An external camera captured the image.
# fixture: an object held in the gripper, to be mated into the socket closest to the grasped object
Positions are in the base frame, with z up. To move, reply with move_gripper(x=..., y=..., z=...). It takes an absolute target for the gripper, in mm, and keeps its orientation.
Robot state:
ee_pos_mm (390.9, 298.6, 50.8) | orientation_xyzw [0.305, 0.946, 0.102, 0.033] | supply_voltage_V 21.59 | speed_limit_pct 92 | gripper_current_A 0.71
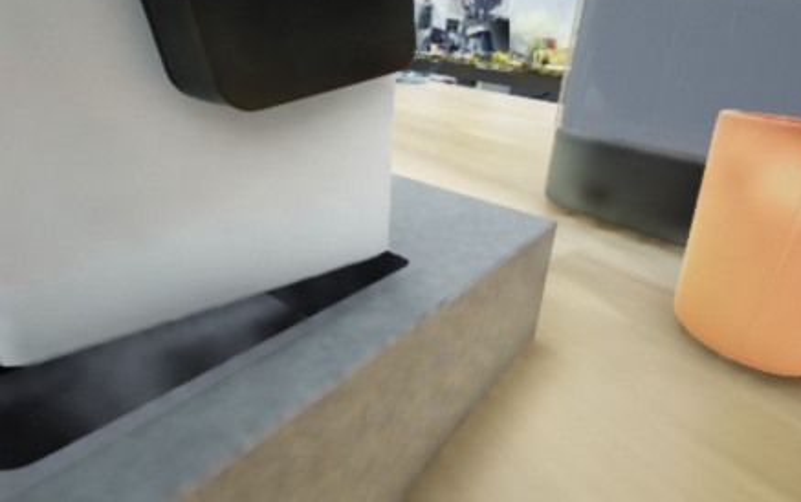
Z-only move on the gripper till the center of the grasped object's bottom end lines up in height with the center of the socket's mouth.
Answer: move_gripper(x=390.9, y=298.6, z=48.6)
